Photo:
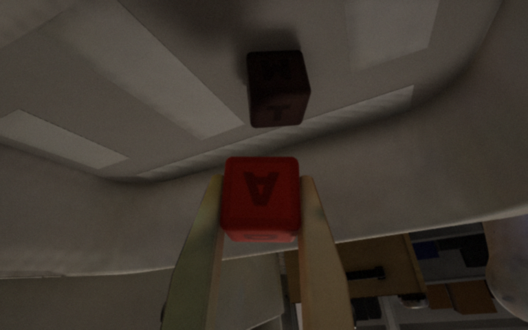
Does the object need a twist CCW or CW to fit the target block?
It needs a 4° twist CW.

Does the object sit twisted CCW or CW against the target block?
It sits twisted 4° CCW.

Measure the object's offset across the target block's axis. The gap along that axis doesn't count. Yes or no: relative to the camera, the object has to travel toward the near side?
No

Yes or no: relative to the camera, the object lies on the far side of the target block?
No

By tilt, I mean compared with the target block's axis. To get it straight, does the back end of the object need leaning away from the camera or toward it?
Away from the camera

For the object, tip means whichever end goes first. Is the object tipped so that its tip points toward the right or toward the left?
Its tip points toward the right.

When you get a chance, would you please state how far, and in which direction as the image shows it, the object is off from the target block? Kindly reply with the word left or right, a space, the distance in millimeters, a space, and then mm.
left 13.5 mm

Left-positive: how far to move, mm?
-13.5 mm

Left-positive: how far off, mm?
13.5 mm
